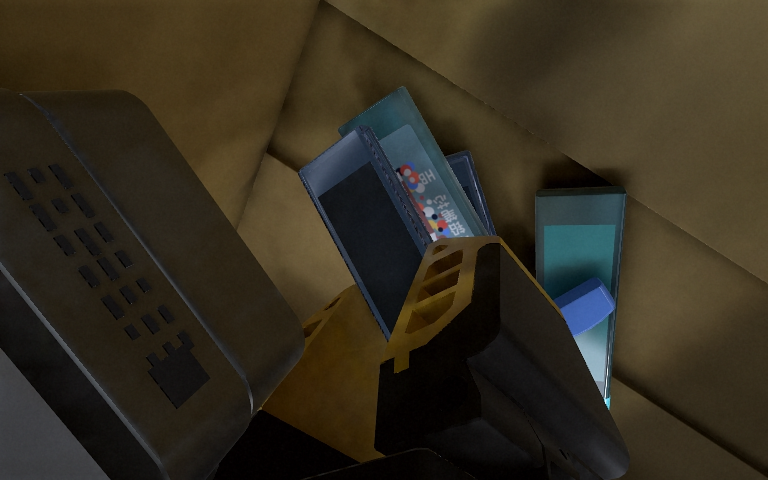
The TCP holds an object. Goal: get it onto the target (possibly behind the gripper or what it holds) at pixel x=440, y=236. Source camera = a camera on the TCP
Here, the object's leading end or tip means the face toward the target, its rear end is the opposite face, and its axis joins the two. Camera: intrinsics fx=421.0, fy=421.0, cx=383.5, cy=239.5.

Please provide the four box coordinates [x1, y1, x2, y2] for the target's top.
[338, 97, 532, 346]

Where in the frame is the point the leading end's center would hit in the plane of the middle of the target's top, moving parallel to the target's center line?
[424, 235]

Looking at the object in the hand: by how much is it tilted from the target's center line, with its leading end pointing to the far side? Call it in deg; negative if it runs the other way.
13

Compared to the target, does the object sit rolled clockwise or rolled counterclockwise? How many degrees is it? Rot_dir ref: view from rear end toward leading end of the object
4 degrees counterclockwise

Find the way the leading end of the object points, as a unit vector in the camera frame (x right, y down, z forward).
[0.42, -0.17, 0.89]

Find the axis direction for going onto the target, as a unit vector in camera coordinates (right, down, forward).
[0.32, -0.46, 0.83]

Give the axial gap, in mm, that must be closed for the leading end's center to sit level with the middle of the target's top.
28.7 mm

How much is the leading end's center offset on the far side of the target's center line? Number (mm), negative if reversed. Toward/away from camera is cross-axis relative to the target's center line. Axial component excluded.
2.9

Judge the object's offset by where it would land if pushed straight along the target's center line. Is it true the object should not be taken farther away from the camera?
Yes

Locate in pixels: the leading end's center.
[405, 272]

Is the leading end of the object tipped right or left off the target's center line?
right

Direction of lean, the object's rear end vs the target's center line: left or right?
left

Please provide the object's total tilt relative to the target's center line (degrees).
18
